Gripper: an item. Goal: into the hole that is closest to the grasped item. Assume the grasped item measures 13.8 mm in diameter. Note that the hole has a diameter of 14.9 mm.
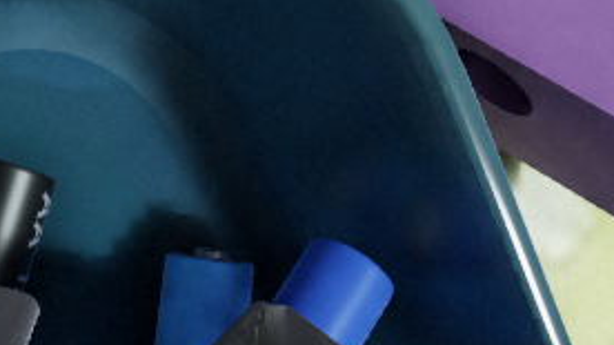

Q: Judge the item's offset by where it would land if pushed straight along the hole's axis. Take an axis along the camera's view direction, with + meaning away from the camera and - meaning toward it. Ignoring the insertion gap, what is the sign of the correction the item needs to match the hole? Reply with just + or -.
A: +
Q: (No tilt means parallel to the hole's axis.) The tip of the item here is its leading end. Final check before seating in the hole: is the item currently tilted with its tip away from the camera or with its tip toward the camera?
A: It is tilted with its tip 11° away from the camera.
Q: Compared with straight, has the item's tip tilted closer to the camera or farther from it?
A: Farther from the camera.
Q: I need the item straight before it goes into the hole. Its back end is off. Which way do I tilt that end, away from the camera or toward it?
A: Away from the camera.
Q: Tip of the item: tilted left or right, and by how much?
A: Left by 5°
